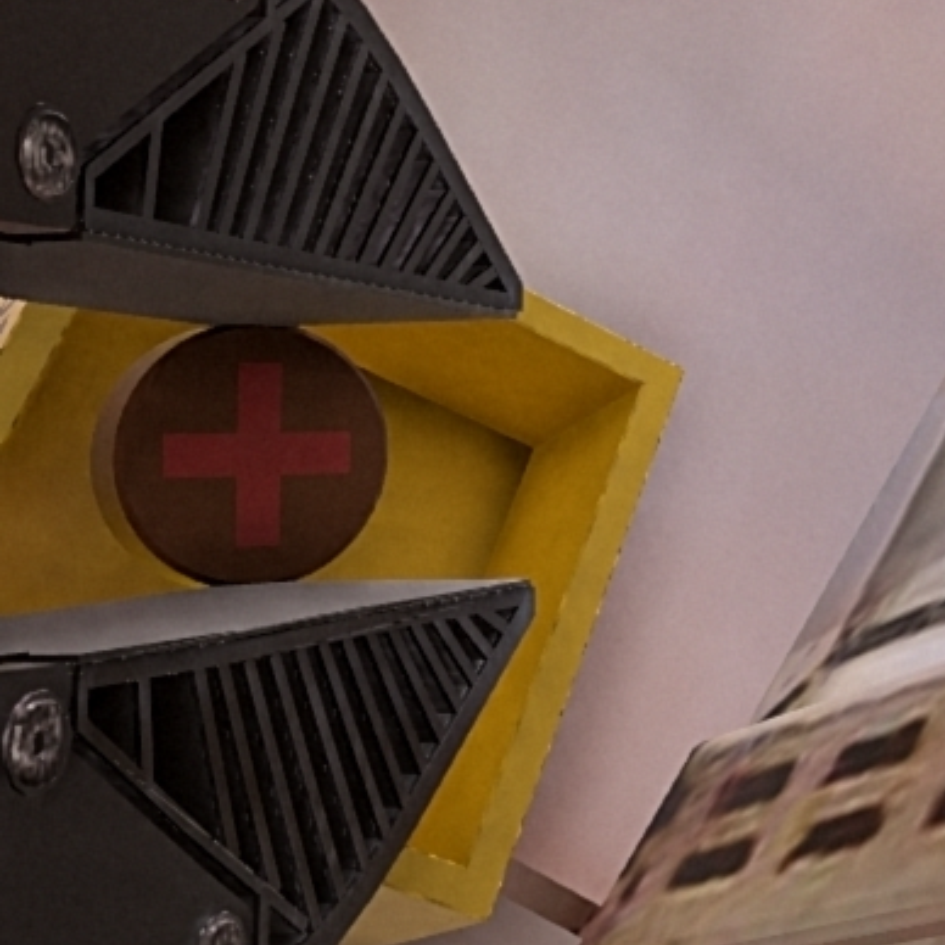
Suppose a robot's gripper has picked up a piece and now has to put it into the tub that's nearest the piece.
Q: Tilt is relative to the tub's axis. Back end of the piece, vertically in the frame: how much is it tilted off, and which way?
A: 12°, down

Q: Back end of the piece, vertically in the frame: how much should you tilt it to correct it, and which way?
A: 12°, up

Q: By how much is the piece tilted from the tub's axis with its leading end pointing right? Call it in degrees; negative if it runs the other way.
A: -5

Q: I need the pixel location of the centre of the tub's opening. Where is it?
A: x=313, y=503

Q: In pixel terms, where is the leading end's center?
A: x=228, y=456

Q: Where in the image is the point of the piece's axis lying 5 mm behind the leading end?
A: x=250, y=454

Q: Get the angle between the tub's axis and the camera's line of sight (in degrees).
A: 23 deg

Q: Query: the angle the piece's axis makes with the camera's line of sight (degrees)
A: 20 deg

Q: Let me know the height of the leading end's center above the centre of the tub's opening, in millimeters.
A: 10.8 mm

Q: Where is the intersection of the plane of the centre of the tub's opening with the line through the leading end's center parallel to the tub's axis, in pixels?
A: x=189, y=485

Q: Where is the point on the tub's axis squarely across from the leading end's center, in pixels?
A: x=356, y=475

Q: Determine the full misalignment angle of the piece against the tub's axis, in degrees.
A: 13 deg
